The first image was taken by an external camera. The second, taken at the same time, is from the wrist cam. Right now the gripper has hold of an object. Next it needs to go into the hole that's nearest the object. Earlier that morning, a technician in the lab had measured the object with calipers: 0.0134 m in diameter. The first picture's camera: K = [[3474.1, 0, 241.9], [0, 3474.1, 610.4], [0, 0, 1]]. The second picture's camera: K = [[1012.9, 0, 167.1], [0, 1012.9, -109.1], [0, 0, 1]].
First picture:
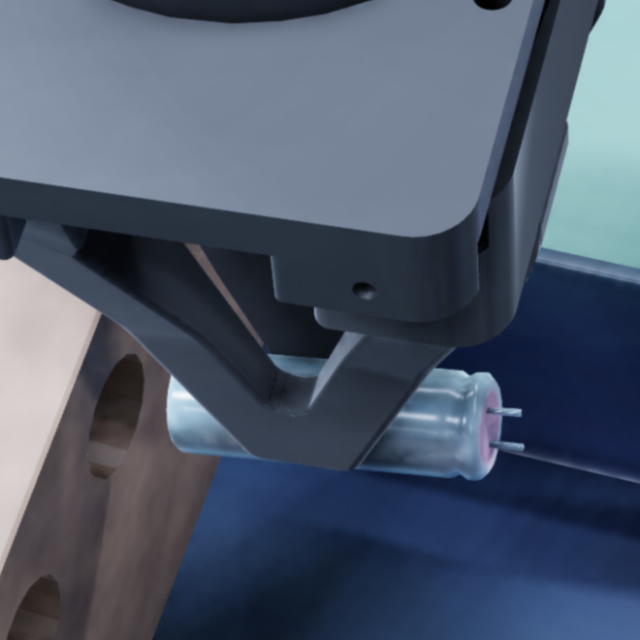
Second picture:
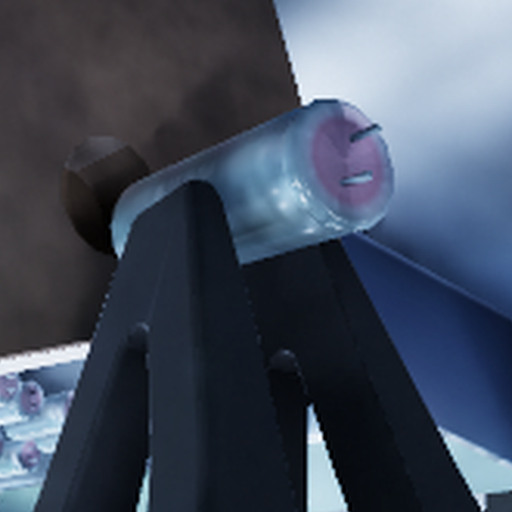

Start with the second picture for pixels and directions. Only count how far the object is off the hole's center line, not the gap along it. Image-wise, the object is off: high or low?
Low

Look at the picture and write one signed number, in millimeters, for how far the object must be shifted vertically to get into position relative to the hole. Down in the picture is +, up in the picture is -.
-6.8 mm

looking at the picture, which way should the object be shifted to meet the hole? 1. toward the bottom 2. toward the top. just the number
2

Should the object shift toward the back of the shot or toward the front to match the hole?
Toward the back

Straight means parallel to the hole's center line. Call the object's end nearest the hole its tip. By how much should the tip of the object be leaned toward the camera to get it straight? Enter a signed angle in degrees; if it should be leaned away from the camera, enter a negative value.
10°

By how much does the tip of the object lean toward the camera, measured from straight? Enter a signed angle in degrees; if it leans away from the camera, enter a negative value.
-10°
